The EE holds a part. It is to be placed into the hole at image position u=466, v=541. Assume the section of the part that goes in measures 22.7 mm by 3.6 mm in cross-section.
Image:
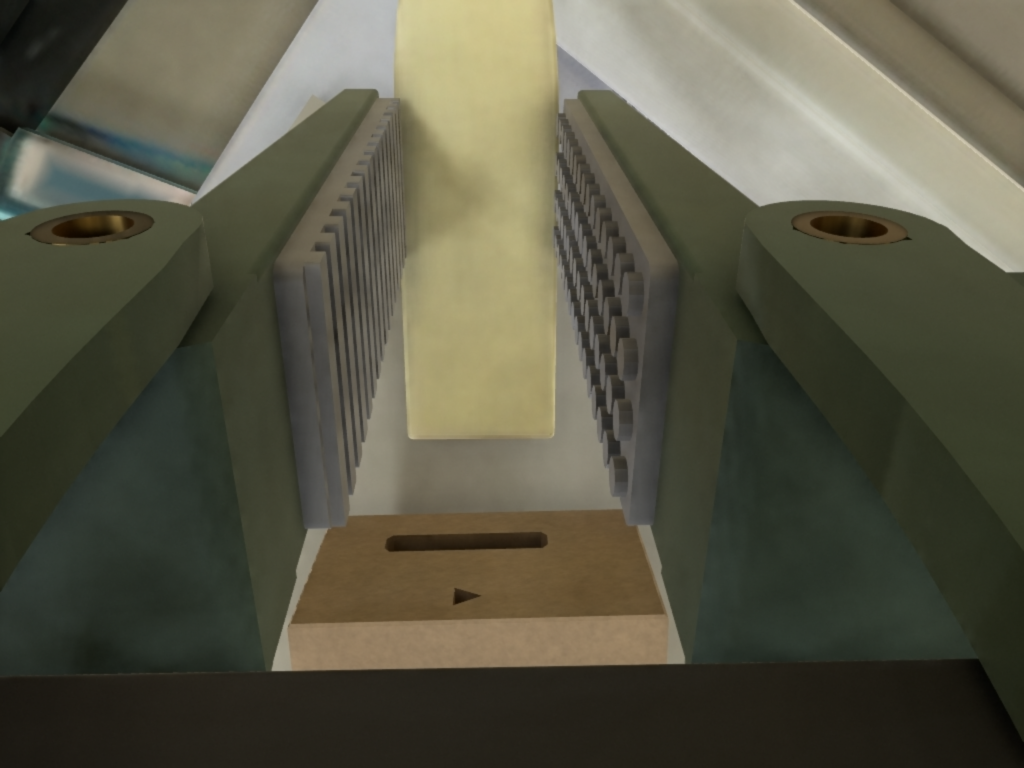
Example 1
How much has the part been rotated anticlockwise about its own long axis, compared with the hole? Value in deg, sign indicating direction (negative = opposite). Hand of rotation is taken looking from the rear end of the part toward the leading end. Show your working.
Across its leading end, its midline runs from (408,438) to (553,436)
Matched to the hole, that would run from (408,437) to (553,436)
So it's rolled about 2° anticlockwise
Answer: 2
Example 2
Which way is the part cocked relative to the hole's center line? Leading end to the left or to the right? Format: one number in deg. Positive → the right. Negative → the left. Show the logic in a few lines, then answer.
Leading end at (481,437)
50 mm back along its center line: (477,97)
If it were straight, that would be at (470,96)
The difference has a component of 7.1 px to the right
At about 7.23 px/mm, that's 7.1 / 7.23 = 1.0 mm
Its rear end leans asin(1.0 / 50) = 1° that way, so its leading end points to the left
Answer: -1
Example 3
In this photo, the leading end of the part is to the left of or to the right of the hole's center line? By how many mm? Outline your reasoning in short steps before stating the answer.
Leading end at (481,437), hole at (466,541)
Gap along the axis ≈ 13.0 mm
Pushed straight in, it lands at (483,513)
Its miss has a component of 17.9 px to the right
Scale that way ≈ 6.49 px/mm
Offset = 17.9 / 6.49 = 2.8 mm
Answer: 2.8 mm right
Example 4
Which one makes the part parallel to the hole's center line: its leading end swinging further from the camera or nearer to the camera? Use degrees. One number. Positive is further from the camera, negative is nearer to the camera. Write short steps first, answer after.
If it were straight, the part would be seen about 69° from end-on
It's seen about 72° from end-on
Its rear end leans 72 - 69 = 3° further from the camera, so its leading end points nearer to the camera
Answer: 3
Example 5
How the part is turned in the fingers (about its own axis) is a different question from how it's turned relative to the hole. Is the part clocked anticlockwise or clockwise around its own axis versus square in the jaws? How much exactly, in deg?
1° anticlockwise
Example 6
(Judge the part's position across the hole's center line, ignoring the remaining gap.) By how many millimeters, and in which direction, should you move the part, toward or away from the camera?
9.1 mm toward the camera
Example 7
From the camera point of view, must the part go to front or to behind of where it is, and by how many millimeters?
To front, 9.1 mm
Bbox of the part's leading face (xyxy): [407, 432, 554, 442]
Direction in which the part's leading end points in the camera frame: [0.00, 0.97, 0.25]
